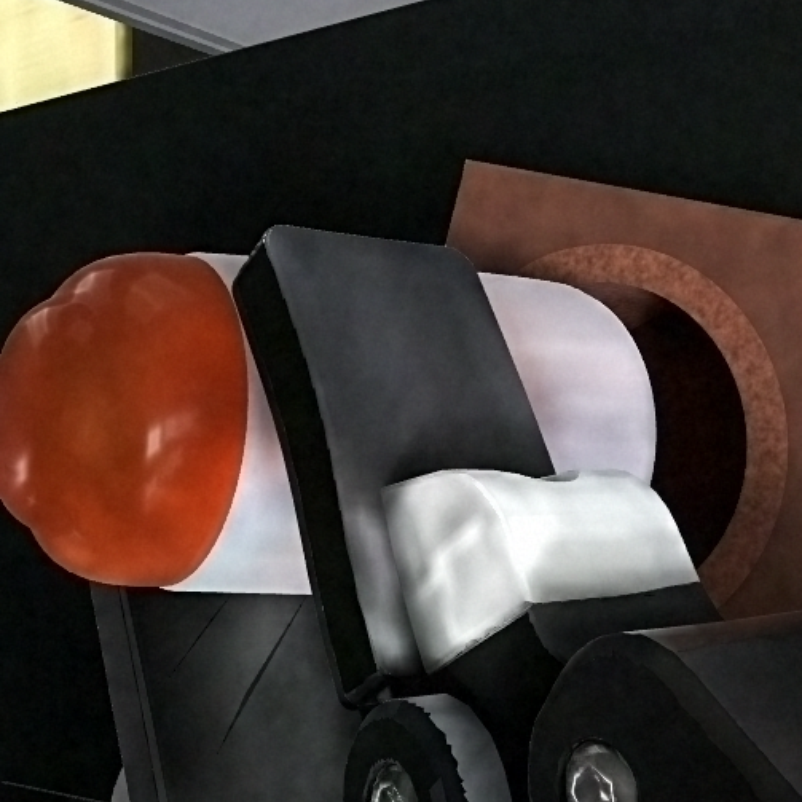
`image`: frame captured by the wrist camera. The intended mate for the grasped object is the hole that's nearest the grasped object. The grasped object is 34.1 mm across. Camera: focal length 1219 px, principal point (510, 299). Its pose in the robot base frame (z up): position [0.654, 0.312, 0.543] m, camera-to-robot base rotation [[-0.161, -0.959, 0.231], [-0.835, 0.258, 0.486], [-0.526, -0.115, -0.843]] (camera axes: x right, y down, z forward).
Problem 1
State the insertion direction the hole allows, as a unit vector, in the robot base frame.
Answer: [0.00, 0.00, -1.00]
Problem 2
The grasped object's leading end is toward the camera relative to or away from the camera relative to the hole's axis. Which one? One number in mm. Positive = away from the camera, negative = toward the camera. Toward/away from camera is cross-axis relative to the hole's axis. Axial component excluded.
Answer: -0.2
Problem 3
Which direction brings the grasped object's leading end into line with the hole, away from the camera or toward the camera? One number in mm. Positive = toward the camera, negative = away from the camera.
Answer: -0.2
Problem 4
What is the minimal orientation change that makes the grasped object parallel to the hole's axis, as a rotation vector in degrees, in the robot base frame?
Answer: [17, -5, 0]
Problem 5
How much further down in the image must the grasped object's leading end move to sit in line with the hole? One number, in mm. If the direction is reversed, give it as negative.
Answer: +0.4
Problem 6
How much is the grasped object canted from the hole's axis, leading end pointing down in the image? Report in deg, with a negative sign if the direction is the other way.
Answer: 0
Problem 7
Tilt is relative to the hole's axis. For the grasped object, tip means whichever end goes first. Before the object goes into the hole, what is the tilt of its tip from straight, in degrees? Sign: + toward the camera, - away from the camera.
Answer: +18°
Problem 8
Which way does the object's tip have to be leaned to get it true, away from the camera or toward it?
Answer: Away
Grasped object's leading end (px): (559, 437)
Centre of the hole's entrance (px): (593, 442)
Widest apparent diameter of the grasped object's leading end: 288 px
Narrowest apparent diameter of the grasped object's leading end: 195 px
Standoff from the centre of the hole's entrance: 8.3 mm
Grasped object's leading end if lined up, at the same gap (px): (558, 440)
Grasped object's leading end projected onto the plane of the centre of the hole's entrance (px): (594, 438)
